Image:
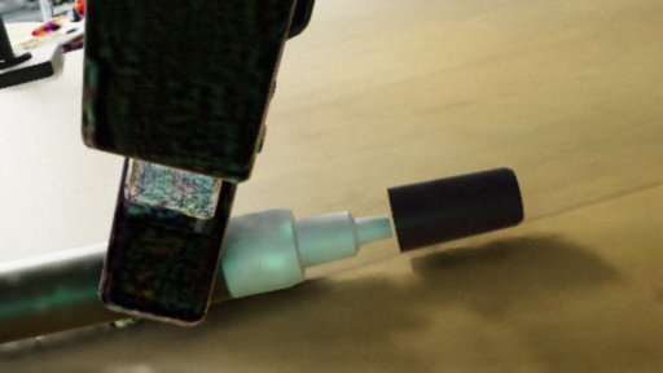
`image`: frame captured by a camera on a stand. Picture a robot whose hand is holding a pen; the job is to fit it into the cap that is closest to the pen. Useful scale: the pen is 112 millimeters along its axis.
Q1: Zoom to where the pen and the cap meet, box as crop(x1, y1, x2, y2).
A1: crop(260, 160, 450, 350)
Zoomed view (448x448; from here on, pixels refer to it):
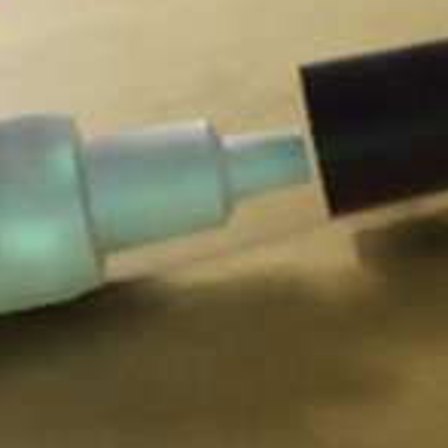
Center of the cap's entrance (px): [314, 142]
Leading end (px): [306, 154]
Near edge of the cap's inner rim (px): [315, 142]
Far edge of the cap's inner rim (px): [313, 142]
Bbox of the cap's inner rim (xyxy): [300, 79, 327, 205]
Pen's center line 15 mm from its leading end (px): [145, 187]
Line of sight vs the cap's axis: 89 deg
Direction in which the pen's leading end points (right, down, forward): [0.98, -0.20, -0.03]
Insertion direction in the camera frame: [0.98, -0.21, -0.05]
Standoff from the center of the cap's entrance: 0.0009 m
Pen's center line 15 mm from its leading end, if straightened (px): [145, 188]
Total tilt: 1 deg
